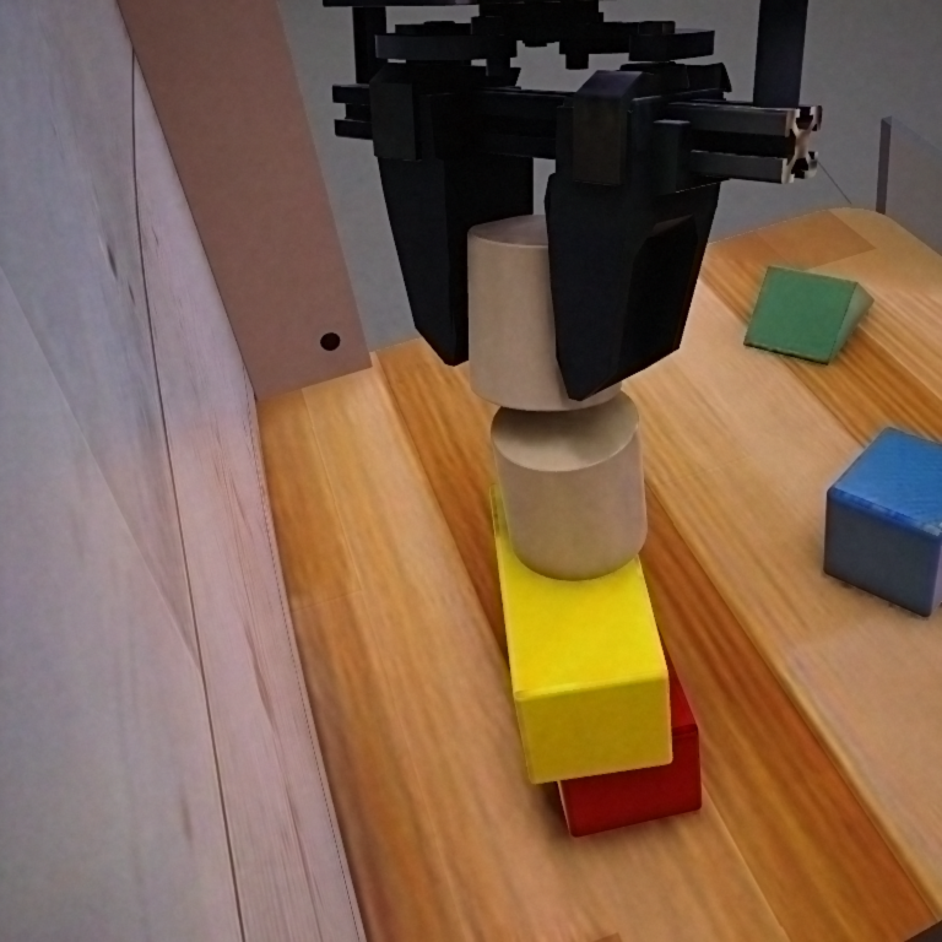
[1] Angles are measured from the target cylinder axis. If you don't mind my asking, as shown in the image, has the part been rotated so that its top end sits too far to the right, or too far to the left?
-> Its top end sits 8° too far to the right.

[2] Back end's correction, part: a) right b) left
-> b

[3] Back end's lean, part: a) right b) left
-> a

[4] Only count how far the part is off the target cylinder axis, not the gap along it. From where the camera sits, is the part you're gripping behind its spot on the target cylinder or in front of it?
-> Behind

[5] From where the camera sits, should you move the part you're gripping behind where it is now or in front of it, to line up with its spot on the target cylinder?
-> In front

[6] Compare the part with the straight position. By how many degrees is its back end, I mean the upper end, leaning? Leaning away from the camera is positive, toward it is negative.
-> +17°

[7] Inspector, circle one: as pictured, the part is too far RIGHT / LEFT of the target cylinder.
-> Left

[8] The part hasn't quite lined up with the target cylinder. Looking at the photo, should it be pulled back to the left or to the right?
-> It should be pulled back to the right.
